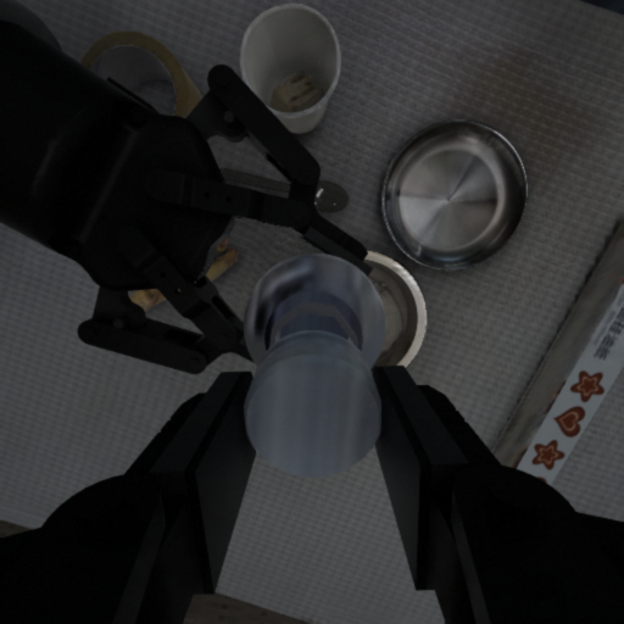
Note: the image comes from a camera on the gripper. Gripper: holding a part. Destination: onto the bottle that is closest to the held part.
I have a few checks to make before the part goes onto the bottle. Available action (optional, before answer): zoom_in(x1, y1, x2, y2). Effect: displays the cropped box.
zoom_in(220, 260, 460, 500)
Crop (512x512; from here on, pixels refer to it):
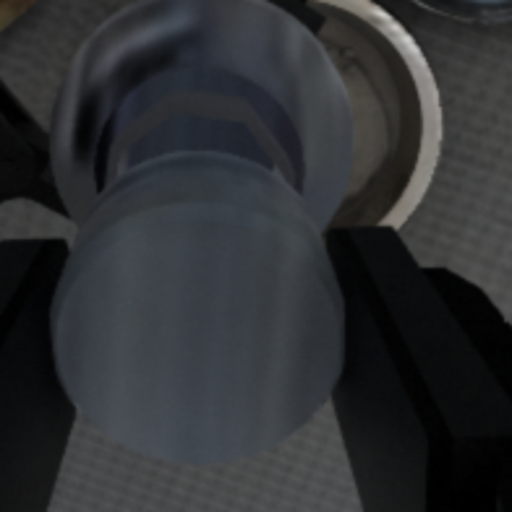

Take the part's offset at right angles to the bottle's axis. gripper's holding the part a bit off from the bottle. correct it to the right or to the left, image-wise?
to the left

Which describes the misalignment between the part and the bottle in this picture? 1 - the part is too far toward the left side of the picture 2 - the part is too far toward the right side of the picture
2

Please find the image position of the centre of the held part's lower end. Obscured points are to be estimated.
[198, 268]

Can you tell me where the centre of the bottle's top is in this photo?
[196, 197]

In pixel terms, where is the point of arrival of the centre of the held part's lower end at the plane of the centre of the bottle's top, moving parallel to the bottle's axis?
[199, 254]

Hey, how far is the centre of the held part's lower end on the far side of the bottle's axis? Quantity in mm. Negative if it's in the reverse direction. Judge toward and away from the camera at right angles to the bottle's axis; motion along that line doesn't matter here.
7.7

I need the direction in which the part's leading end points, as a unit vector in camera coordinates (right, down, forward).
[0.01, -0.29, 0.96]

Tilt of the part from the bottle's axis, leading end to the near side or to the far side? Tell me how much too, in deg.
7.4° to the near side

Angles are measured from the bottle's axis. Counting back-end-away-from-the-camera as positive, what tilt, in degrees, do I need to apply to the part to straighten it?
-7.4 degrees

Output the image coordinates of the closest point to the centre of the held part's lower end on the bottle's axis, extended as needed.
[195, 208]

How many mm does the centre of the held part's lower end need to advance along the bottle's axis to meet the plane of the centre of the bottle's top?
4.8 mm

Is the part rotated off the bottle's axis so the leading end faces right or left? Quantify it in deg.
1.6° left
